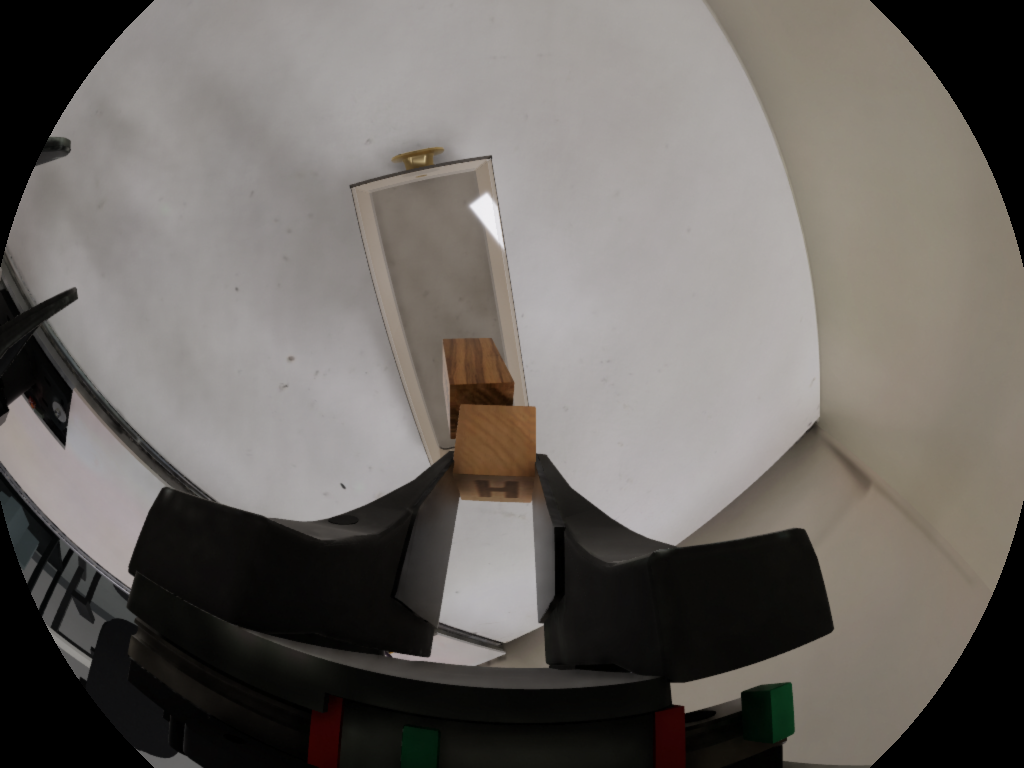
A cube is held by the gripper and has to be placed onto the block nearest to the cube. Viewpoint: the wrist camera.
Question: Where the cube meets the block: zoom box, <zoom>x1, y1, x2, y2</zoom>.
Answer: <zoom>410, 340, 590, 520</zoom>
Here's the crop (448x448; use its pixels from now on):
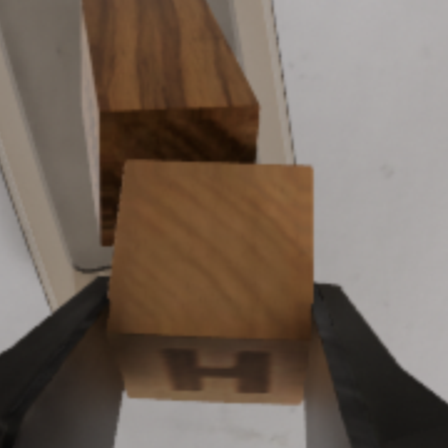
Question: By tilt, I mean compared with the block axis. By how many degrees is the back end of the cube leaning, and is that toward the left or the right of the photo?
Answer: 19.0°, toward the left.
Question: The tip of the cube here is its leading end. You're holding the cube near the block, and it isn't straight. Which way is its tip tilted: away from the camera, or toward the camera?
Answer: toward
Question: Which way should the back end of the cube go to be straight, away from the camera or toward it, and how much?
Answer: Toward the camera, 22.5 degrees.
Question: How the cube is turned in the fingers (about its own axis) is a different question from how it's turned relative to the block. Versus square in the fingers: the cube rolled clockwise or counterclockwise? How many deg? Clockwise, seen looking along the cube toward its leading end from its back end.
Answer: counterclockwise, 0.8°
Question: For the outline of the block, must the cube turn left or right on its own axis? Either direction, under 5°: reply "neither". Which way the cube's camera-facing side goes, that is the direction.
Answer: right
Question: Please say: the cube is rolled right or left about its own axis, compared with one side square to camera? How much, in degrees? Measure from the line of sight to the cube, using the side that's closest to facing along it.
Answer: left, 3.3°
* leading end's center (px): (221, 209)
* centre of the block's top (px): (178, 178)
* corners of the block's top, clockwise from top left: (97, 110), (262, 104), (250, 239), (99, 248)
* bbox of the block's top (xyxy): [97, 104, 262, 248]
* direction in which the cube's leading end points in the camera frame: [0.03, -0.80, 0.60]
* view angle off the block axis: 32.8°
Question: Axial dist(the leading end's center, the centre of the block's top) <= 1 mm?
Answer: no
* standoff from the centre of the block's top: 15.0 mm
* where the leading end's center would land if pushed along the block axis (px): (205, 164)
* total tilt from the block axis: 29.1°
